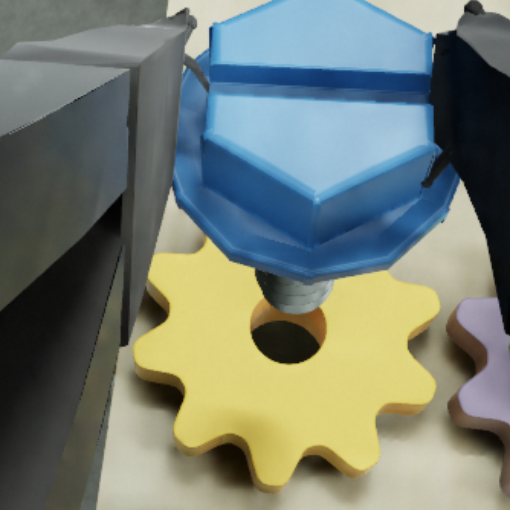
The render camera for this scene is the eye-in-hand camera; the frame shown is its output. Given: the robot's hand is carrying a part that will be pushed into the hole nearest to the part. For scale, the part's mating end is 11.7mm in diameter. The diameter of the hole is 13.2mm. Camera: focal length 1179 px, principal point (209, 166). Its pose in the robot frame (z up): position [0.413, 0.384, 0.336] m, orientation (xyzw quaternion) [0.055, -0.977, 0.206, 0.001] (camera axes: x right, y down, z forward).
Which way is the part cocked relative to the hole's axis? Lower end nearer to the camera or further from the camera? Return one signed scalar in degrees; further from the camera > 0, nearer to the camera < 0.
-1
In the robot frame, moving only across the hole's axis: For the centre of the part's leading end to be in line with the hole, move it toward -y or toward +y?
-y
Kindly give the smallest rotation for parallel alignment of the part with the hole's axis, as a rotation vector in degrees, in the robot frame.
[-2, -3, 0]
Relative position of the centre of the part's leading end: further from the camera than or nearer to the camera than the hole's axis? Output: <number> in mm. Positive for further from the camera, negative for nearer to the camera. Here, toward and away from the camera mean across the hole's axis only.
-3.4
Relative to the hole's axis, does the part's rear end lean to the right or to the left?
Left
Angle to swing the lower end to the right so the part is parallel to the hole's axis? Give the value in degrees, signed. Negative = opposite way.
-3
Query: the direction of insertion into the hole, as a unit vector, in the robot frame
[0.00, 0.00, -1.00]
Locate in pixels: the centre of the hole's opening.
(288, 326)
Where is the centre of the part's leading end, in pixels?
(296, 281)
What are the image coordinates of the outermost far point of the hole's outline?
(298, 291)
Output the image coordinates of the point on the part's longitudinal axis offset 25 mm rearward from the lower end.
(306, 213)
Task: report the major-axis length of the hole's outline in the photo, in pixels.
77
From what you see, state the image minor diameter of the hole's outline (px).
73
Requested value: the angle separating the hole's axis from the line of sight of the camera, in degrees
17
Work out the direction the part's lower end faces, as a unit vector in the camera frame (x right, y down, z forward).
[0.02, 0.43, 0.90]
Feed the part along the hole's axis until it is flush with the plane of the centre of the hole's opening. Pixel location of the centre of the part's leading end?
(278, 343)
